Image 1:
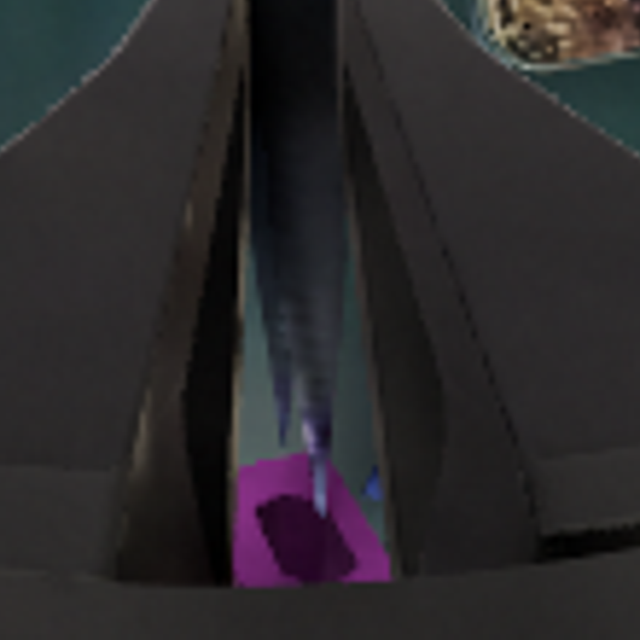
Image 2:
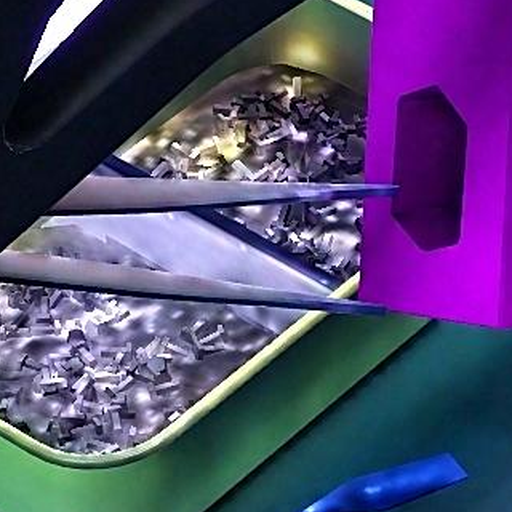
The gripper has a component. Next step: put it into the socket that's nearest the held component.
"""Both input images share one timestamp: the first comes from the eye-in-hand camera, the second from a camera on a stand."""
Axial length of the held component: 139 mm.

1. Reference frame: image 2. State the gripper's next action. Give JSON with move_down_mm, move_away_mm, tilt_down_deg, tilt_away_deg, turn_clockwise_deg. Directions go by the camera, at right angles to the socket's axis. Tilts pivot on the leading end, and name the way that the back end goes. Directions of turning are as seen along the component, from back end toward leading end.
{"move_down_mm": -8.5, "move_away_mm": -5.0, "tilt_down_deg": 6, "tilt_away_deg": 5, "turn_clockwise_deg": 0}
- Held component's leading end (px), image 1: (302, 478)
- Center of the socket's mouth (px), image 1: (304, 538)
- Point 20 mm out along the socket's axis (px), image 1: (304, 445)
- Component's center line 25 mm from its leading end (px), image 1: (299, 373)
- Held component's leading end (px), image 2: (390, 250)
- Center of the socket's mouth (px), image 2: (429, 168)
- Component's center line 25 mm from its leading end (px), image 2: (261, 243)
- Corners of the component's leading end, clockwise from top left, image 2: (391, 187), (399, 188), (389, 313), (381, 313)
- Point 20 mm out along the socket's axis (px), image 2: (318, 179)
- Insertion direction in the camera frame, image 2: [0.50, -0.09, 0.86]
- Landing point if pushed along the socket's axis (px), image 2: (402, 249)
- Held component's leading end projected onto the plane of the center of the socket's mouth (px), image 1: (302, 487)

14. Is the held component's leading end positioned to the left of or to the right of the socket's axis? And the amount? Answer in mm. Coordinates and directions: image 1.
0.3 mm left
